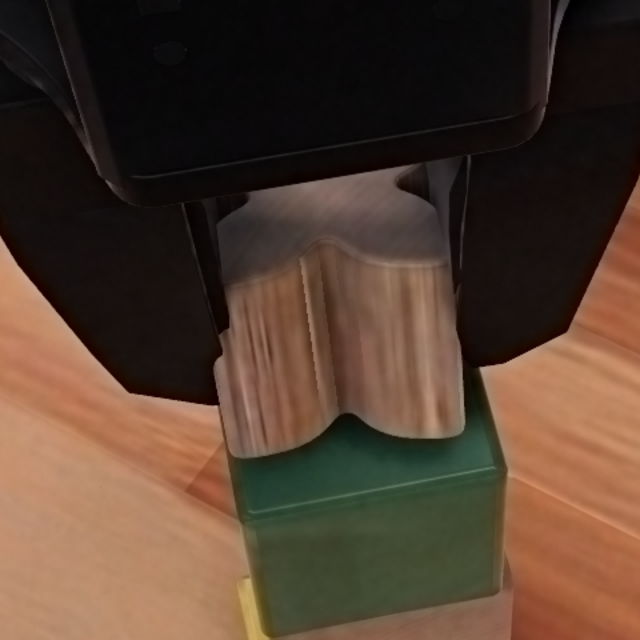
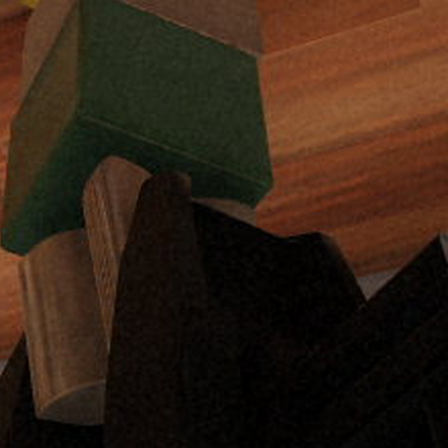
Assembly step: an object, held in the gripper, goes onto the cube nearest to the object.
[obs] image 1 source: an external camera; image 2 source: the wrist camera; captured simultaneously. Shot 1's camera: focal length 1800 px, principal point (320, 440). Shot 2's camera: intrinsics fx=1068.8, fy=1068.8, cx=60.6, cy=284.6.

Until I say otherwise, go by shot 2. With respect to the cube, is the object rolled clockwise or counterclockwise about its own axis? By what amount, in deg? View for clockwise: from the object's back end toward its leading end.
7 deg clockwise

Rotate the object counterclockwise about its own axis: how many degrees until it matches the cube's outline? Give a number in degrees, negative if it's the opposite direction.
7

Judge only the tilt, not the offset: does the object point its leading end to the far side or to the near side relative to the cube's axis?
near side

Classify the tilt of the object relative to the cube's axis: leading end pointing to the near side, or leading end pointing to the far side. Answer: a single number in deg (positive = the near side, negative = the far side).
4

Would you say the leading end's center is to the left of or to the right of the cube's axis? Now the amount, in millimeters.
0 mm

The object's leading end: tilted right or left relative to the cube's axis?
left
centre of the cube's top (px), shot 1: (349, 383)
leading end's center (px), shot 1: (343, 365)
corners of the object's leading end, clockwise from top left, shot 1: (226, 299), (447, 276), (471, 438), (229, 462)
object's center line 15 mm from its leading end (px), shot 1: (330, 261)
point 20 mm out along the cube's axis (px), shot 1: (339, 270)
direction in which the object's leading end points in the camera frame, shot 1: [0.09, 0.67, 0.74]
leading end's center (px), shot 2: (133, 236)
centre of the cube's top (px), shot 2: (131, 219)
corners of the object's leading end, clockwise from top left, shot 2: (107, 150), (259, 203), (154, 307), (10, 268)
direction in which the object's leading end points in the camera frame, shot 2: [-0.12, -0.79, 0.61]
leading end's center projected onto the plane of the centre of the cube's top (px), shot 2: (132, 217)
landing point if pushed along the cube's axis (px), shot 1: (344, 385)

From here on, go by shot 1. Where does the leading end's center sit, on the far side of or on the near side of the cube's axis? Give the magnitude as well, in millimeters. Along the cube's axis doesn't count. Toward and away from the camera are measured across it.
0 mm
